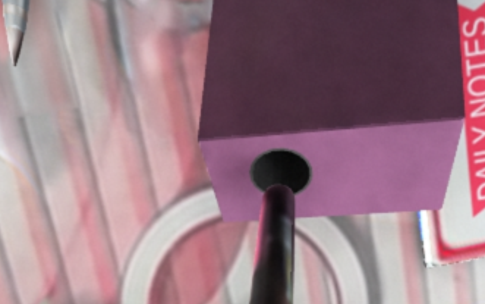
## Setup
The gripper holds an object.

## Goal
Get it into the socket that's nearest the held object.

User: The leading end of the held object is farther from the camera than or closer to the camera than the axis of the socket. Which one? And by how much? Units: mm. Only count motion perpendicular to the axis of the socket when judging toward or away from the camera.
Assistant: 3 mm closer
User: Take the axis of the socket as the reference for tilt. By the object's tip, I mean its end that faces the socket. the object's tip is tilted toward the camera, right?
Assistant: no
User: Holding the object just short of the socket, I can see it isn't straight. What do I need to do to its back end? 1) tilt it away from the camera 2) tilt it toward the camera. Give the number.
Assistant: 1
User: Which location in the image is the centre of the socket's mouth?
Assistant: (281, 174)
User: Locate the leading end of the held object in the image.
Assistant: (279, 194)
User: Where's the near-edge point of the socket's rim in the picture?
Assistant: (282, 150)
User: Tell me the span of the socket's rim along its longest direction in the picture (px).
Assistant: 58
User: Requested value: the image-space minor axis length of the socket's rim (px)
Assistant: 45
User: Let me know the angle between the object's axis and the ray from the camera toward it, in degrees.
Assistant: 45
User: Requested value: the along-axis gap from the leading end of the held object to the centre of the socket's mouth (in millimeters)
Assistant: 8
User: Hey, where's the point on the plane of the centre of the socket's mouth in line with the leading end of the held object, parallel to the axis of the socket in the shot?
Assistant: (280, 163)
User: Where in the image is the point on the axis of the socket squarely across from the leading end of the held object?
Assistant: (279, 204)
